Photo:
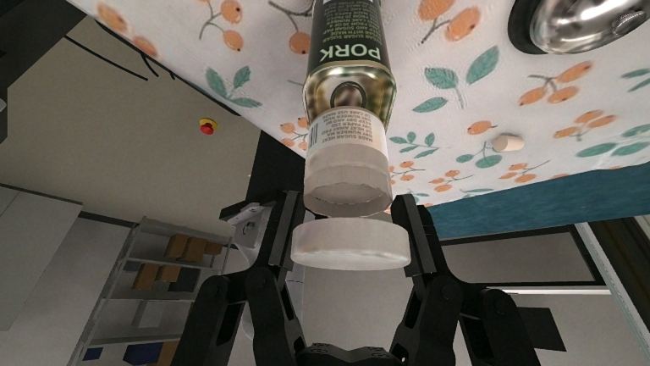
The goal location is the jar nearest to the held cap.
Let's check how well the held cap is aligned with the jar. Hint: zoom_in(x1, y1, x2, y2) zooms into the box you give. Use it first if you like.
zoom_in(260, 120, 430, 290)
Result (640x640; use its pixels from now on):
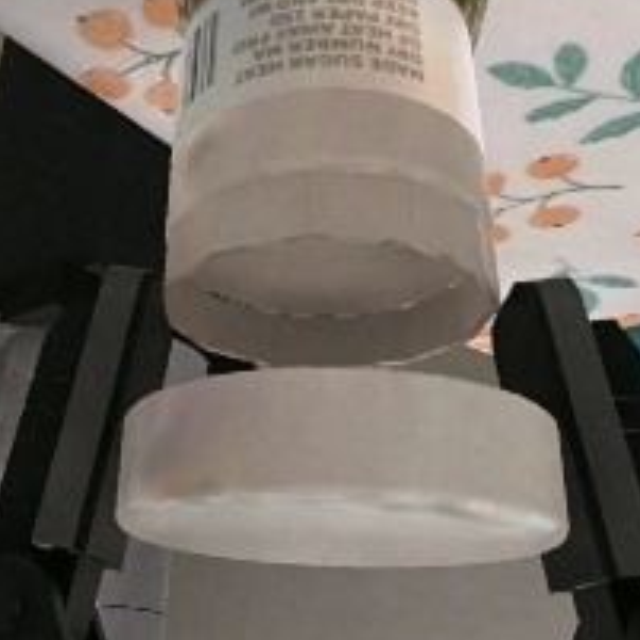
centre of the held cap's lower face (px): [335, 436]
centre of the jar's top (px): [327, 314]
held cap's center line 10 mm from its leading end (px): [335, 515]
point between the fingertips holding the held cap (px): [333, 305]
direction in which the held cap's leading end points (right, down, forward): [0.04, -0.88, 0.47]
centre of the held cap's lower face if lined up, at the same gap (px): [329, 442]
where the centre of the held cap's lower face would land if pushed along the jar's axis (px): [332, 304]

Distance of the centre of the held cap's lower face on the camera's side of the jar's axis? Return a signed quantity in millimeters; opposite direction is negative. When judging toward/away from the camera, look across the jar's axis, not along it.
+3

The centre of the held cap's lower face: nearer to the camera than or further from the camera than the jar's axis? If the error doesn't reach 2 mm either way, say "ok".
nearer

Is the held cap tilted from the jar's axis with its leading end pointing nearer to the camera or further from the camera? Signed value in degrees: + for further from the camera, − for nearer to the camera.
-1

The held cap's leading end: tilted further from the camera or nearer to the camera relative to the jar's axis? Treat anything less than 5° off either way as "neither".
neither
